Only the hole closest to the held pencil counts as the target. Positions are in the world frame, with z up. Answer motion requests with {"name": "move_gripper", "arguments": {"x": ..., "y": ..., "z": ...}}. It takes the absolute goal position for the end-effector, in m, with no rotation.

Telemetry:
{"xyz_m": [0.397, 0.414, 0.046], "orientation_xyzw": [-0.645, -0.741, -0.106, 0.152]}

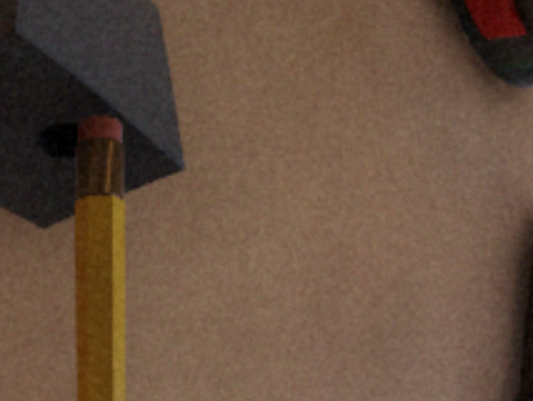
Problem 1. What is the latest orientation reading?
[-0.645, -0.741, -0.106, 0.152]

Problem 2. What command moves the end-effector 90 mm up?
{"name": "move_gripper", "arguments": {"x": 0.397, "y": 0.414, "z": 0.136}}
